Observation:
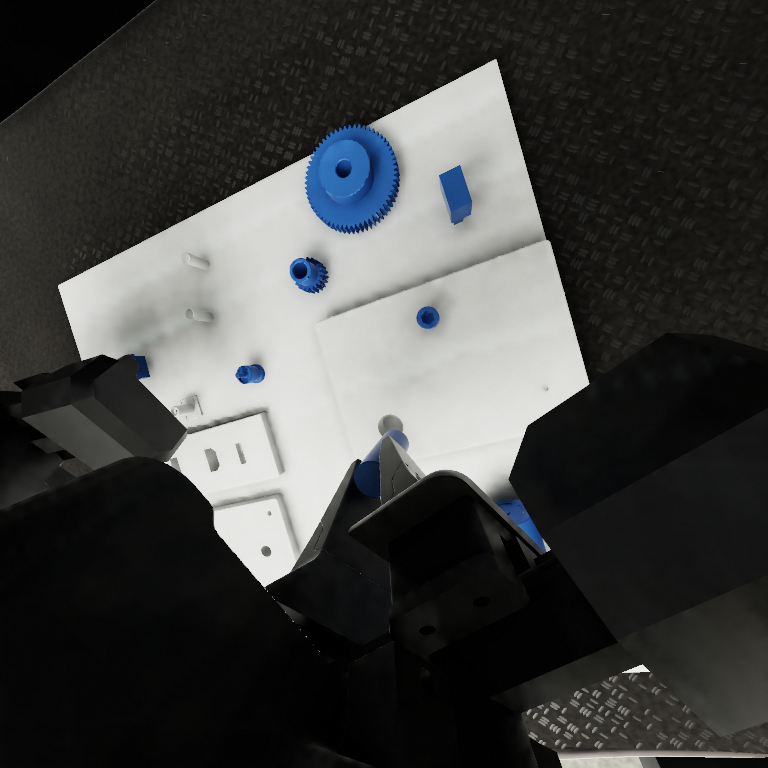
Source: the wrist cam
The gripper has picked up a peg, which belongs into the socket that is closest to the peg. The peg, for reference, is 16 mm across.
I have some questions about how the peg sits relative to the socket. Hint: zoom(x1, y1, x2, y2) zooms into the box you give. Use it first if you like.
zoom(350, 380, 470, 500)
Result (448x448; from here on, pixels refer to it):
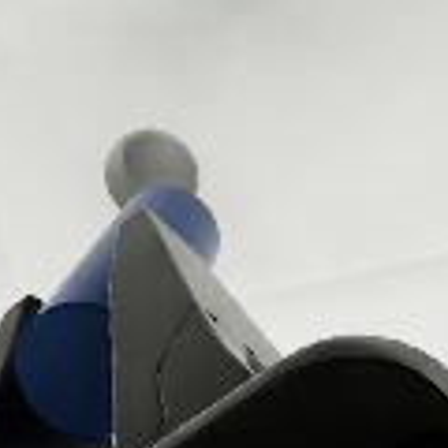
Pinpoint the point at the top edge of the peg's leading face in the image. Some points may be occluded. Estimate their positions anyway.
(168, 185)
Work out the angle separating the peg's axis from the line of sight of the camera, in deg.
21°
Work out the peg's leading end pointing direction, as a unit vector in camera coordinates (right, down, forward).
[0.23, -0.12, 0.97]
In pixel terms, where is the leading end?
(168, 236)
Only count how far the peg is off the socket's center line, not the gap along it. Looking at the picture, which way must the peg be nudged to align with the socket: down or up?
Up
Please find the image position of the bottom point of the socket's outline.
(151, 222)
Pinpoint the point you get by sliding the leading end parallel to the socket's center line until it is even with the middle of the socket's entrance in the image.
(200, 192)
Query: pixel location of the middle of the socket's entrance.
(151, 175)
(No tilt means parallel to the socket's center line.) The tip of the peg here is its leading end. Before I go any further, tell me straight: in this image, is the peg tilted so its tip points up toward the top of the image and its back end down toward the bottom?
Yes
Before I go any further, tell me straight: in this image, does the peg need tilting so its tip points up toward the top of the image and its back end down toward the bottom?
No
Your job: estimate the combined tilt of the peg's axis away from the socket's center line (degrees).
2°
